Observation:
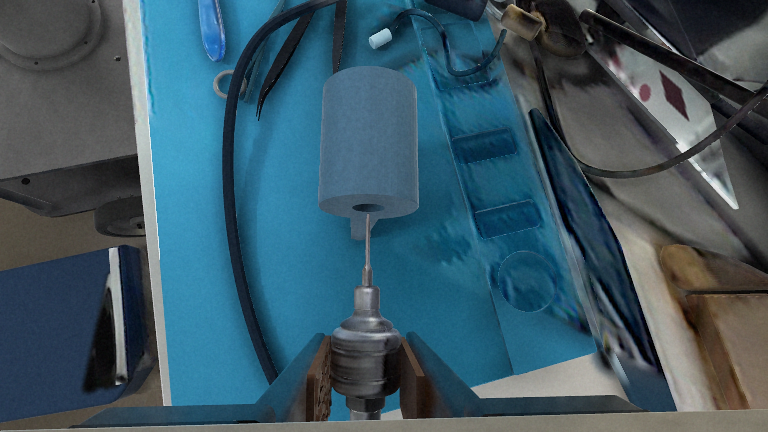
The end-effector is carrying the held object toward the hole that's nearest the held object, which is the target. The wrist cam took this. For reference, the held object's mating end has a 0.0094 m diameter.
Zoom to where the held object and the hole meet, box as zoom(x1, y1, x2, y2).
zoom(300, 160, 440, 300)
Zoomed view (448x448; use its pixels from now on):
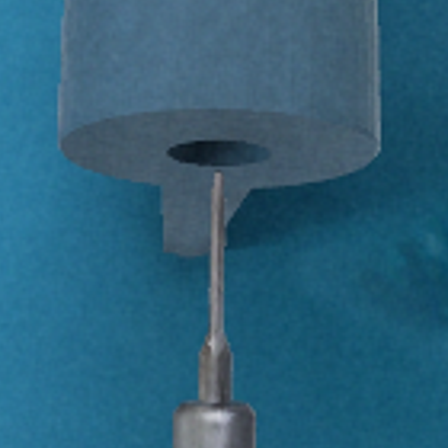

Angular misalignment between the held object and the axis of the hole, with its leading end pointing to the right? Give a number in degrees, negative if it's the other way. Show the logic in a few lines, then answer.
Leading end at [219, 170]
30 mm back along its center line: [214, 435]
If it were straight, that would be at [215, 437]
The difference has a component of 1.1 px to the left
At about 9.03 px/mm, that's 1.1 / 9.03 = 0.1 mm
Its back end leans asin(0.1 / 30) = 0° that way
Answer: 0

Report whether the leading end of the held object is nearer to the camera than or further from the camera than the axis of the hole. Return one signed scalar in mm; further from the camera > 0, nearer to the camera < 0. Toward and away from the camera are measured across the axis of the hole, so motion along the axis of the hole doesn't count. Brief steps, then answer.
Leading end at [219, 170], hole at [219, 153]
Gap along the axis ≈ 2.8 mm
Pushed straight in, it lands at [219, 146]
Its miss has a component of 7.0 px nearer to the camera
Scale that way ≈ 2.17 px/mm
Offset = 7.0 / 2.17 = 3.2 mm
Answer: -3.2
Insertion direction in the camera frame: [0.00, -0.97, 0.23]
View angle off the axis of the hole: 76°
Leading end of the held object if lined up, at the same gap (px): [218, 176]
